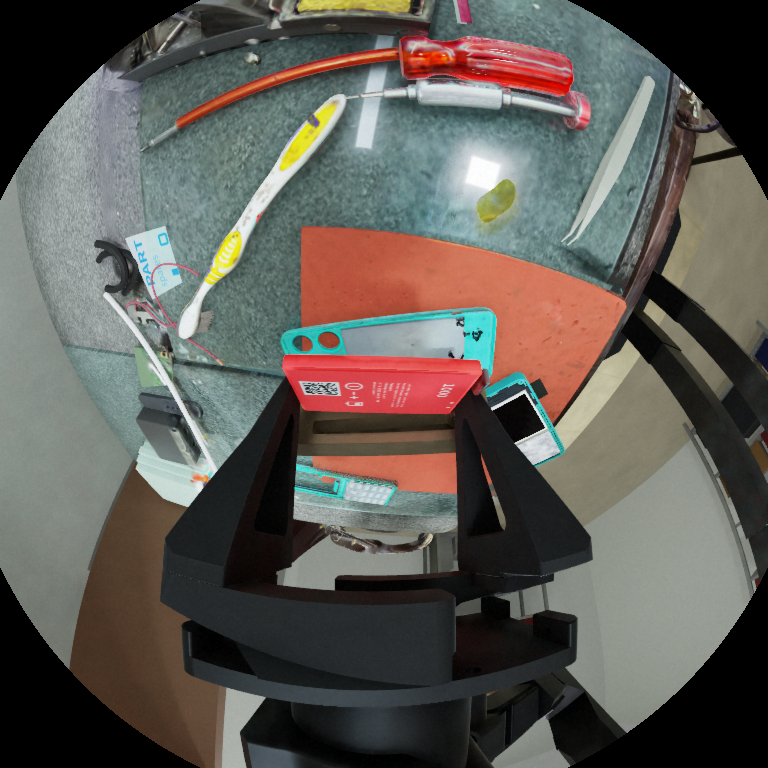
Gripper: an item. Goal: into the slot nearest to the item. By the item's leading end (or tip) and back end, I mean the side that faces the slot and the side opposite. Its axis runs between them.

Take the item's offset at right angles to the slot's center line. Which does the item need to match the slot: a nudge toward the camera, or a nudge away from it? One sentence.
It needs a nudge toward the camera.
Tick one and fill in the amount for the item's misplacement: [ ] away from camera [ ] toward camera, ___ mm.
Away from camera, 2.5 mm
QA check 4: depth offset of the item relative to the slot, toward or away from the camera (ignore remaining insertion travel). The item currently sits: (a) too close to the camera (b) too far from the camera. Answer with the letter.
b
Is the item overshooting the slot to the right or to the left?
right
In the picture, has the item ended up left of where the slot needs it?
No
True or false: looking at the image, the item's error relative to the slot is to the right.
True
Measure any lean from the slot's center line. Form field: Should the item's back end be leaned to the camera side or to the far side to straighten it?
The back end should be leaned 12° to the far side.
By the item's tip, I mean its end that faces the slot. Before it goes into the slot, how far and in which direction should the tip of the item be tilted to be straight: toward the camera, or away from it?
12° toward the camera
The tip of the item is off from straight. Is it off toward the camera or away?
away
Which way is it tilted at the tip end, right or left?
left
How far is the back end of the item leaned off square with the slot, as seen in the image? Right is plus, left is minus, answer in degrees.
9°
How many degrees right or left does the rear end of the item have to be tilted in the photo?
9° left.
